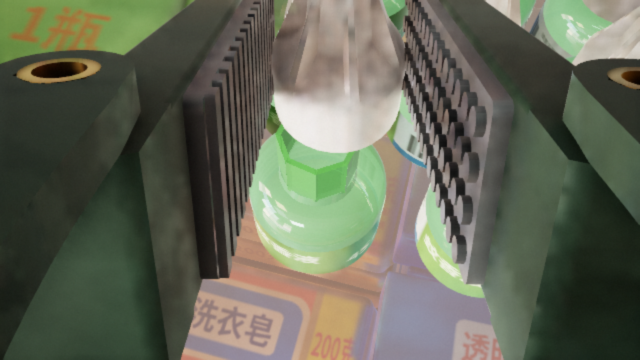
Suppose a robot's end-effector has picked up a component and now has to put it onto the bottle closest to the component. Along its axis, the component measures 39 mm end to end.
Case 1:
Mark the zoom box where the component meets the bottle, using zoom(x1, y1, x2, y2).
zoom(170, 0, 500, 330)
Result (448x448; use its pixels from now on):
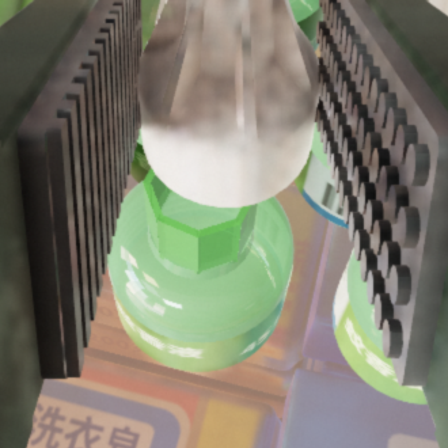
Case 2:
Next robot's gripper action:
Move the component 4 mm to the left and 3 mm away from the viewer. Then slide it straight on.
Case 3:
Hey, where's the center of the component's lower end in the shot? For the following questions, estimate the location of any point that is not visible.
(226, 132)
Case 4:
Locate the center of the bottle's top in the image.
(201, 185)
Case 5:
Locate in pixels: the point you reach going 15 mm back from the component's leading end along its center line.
(228, 76)
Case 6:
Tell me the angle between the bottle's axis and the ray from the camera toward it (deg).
30
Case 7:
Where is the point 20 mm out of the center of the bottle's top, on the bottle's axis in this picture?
(202, 124)
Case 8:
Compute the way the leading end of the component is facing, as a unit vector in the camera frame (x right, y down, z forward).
[0.01, 0.41, 0.91]
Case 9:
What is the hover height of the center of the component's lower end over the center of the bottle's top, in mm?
22
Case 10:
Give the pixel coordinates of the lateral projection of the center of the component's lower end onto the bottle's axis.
(202, 116)
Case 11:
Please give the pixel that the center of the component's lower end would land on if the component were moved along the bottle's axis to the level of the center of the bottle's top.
(222, 199)
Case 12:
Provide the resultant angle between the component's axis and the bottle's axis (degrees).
2
